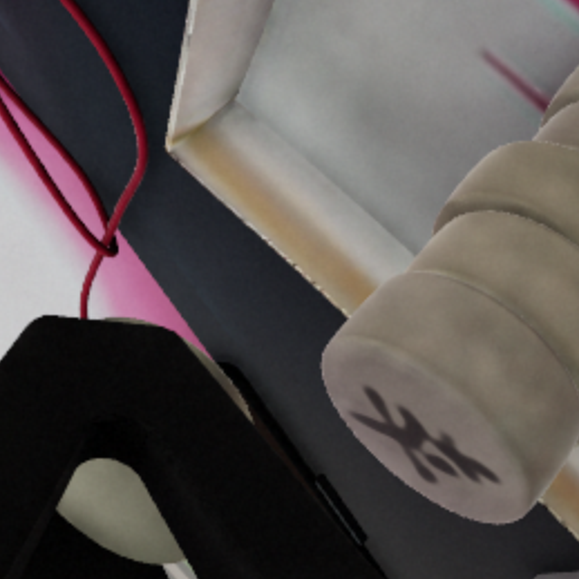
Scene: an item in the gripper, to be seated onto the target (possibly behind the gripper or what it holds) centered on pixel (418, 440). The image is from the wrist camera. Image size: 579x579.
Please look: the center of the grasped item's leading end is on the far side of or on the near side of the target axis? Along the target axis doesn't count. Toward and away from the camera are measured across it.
Far side

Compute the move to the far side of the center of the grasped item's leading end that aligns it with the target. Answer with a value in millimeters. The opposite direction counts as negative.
-14.0

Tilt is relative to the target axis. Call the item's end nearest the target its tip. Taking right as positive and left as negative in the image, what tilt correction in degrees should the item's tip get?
4°

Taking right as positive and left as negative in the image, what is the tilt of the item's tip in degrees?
-4°

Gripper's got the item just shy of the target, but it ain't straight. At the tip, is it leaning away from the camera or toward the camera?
Away

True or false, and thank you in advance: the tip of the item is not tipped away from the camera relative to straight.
False
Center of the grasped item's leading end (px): (158, 416)
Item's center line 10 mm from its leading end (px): (104, 469)
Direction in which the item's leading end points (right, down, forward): [0.60, -0.42, 0.68]
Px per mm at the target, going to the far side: 4.0
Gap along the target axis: 13.2 mm
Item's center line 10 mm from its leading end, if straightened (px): (93, 479)
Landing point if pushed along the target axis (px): (238, 337)
